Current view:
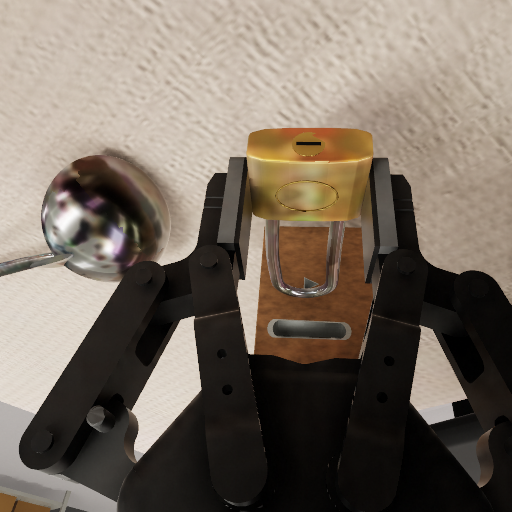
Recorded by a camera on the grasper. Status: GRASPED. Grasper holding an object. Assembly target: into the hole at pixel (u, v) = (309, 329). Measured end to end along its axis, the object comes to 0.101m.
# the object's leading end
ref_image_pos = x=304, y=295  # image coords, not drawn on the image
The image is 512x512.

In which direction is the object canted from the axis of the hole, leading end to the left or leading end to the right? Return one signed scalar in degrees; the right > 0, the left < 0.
0

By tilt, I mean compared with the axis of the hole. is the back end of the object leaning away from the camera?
no

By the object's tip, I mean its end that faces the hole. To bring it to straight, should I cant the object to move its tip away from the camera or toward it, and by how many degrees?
Tip toward the camera, 9°

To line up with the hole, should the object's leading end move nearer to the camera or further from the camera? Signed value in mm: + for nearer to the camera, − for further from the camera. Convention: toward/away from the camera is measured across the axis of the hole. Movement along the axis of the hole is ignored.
11

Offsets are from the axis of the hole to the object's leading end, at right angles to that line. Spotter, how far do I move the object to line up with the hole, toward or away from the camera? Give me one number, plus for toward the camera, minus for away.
+11 mm
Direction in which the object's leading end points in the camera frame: [0.07, 0.54, 0.84]
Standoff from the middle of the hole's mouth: 12 mm
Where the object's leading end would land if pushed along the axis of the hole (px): x=303, y=310
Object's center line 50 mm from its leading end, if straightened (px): x=307, y=222
